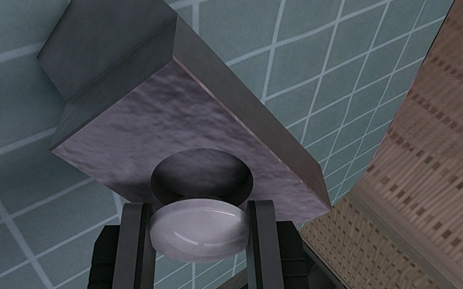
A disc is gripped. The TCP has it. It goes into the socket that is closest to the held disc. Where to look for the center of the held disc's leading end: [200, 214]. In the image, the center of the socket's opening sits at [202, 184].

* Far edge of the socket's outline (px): [201, 215]
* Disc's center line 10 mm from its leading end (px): [199, 244]
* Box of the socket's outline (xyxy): [150, 148, 253, 215]
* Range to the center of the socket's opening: 12.2 cm
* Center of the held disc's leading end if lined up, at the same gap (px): [202, 201]
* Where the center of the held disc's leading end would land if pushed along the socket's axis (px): [200, 197]
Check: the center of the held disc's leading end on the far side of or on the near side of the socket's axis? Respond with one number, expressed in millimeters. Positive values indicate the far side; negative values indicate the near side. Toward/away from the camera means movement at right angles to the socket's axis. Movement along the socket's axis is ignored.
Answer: 5.8
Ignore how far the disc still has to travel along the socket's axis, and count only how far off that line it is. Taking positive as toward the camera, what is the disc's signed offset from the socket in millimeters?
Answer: -5.8 mm
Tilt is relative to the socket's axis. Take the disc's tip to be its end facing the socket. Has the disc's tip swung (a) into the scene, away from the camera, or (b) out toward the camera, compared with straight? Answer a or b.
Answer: b
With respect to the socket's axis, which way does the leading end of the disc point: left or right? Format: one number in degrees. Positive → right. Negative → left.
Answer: 0
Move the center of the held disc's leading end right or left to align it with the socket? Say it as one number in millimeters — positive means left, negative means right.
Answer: -0.5
